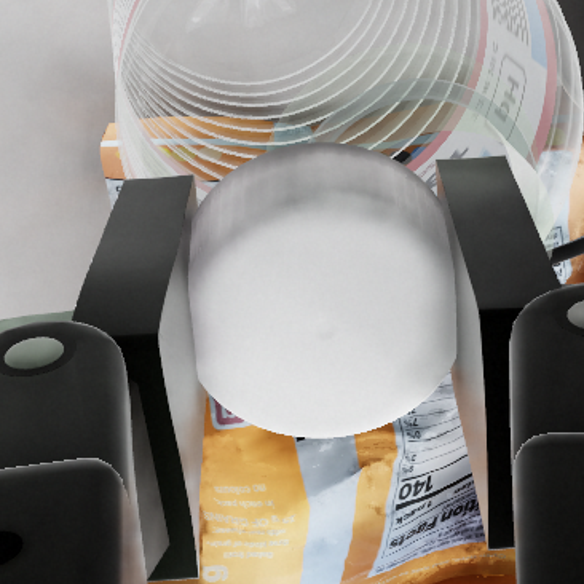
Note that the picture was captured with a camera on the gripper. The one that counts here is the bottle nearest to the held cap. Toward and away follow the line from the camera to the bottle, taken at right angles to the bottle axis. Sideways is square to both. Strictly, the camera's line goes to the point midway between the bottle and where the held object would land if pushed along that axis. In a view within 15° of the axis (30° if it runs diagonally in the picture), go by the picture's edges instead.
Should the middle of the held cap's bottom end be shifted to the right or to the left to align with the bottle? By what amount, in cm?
Right, 1.17 cm
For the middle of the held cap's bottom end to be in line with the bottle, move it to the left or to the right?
Right
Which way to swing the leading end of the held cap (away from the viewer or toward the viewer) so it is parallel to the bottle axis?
Away
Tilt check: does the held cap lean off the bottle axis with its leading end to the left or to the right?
Right
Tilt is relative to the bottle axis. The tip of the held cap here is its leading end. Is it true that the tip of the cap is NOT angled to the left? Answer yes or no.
yes
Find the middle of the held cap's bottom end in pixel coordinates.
(320, 263)
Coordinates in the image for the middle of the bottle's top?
(416, 205)
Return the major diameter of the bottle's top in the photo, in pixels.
258 px
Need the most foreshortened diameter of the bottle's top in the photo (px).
230 px
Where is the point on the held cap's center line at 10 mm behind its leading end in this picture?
(323, 322)
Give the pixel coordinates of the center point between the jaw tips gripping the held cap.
(320, 249)
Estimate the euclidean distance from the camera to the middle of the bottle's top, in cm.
15.1 cm
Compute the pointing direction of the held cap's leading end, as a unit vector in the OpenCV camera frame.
[-0.05, -0.42, 0.90]
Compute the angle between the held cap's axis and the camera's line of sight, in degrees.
33°
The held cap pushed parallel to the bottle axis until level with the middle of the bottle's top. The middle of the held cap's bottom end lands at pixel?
(301, 219)
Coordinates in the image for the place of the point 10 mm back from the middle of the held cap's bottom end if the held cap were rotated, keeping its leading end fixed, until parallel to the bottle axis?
(338, 306)
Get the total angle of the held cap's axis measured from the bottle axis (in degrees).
12°
